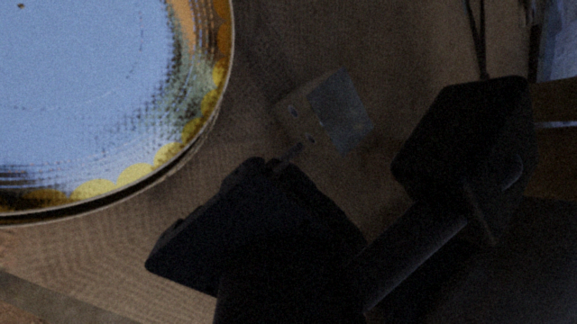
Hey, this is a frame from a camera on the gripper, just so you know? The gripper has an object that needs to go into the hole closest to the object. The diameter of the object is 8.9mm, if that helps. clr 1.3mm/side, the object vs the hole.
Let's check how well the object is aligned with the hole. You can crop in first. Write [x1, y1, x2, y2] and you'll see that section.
[230, 100, 330, 200]
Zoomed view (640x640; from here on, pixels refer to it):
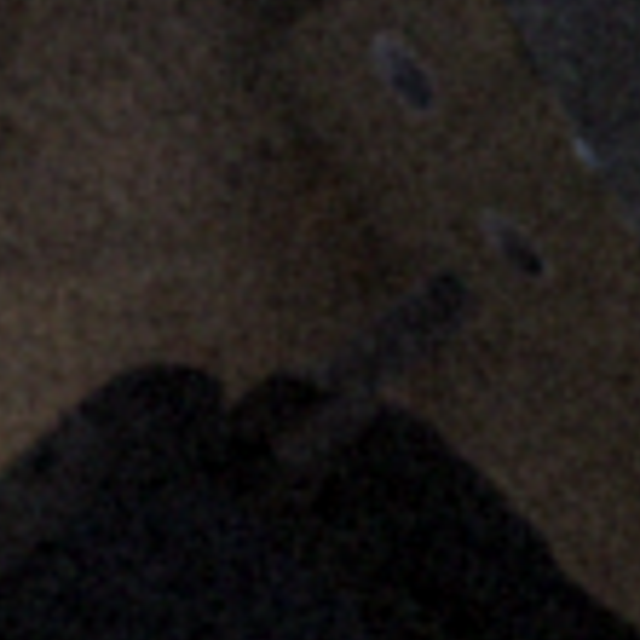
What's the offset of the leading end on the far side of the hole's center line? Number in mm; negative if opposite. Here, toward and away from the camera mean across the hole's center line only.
2.2
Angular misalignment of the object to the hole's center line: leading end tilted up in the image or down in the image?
Down
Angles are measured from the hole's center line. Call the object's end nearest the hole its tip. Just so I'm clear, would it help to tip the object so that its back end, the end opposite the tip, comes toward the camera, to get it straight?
Yes
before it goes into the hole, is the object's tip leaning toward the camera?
yes
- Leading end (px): (465, 287)
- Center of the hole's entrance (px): (514, 248)
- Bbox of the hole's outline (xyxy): [486, 216, 544, 279]
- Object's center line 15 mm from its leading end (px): (384, 349)
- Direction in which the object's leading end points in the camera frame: [0.79, -0.61, 0.07]
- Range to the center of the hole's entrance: 18.6 cm
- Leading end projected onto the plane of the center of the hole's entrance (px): (507, 249)
